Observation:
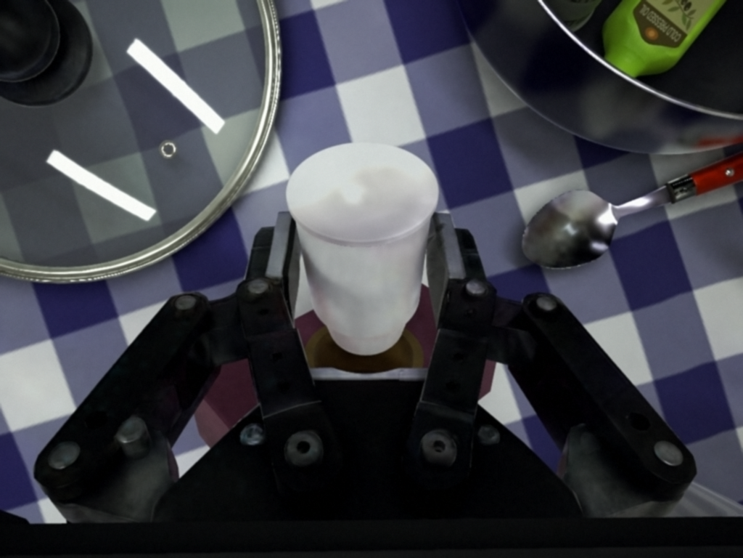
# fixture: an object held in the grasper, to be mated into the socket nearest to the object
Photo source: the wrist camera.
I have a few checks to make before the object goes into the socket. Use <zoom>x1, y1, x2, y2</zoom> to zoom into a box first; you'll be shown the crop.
<zoom>120, 20, 530, 430</zoom>
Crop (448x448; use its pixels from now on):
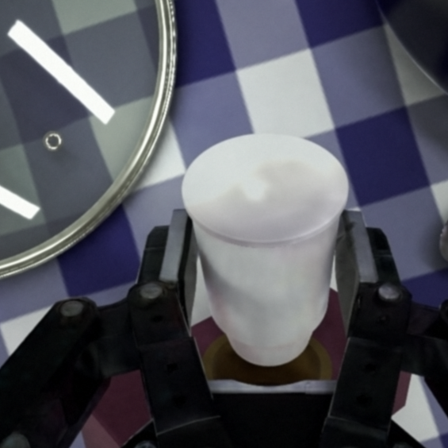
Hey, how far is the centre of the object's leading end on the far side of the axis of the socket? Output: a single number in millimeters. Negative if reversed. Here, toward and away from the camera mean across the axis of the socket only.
-0.5
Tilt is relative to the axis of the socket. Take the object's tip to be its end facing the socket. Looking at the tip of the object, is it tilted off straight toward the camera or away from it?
Away
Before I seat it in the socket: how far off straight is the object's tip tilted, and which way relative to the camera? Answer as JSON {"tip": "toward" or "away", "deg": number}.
{"tip": "away", "deg": 12}
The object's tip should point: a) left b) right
a
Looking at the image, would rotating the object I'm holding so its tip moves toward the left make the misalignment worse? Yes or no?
No
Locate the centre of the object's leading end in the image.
(269, 335)
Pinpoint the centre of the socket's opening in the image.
(266, 366)
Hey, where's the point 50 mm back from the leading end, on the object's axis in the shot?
(266, 235)
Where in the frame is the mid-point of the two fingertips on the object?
(265, 228)
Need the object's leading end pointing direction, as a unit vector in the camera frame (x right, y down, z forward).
[0.01, 0.66, 0.75]
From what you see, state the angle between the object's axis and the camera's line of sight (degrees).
36°
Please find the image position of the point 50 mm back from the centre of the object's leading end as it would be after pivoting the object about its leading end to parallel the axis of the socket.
(271, 214)
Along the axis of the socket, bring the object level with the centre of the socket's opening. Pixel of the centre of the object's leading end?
(268, 367)
